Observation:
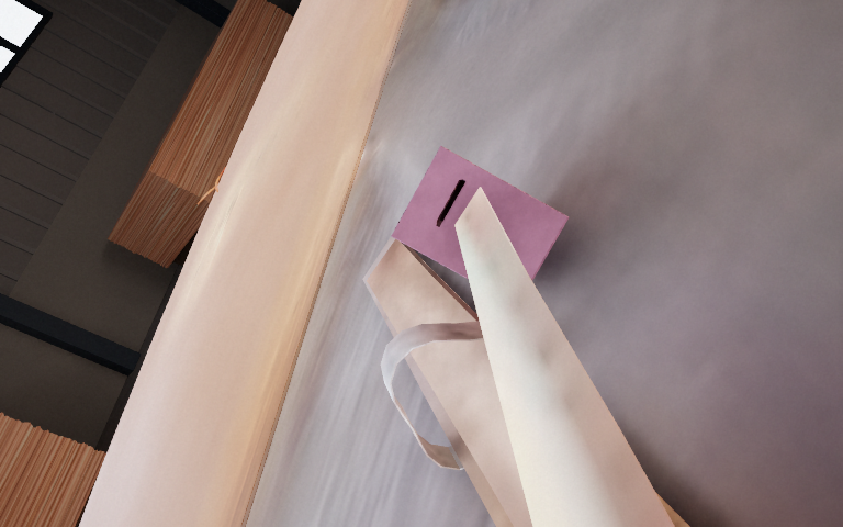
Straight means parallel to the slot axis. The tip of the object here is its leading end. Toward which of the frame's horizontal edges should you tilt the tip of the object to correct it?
Toward the bottom edge
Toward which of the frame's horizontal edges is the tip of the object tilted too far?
Toward the top edge
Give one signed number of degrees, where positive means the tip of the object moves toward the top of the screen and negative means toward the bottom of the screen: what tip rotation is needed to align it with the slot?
-18
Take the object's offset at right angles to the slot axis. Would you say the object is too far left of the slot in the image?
No
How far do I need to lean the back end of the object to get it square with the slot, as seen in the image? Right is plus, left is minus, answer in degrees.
-7°
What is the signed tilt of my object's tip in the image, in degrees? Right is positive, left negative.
-7°
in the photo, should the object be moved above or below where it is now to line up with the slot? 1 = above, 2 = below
1
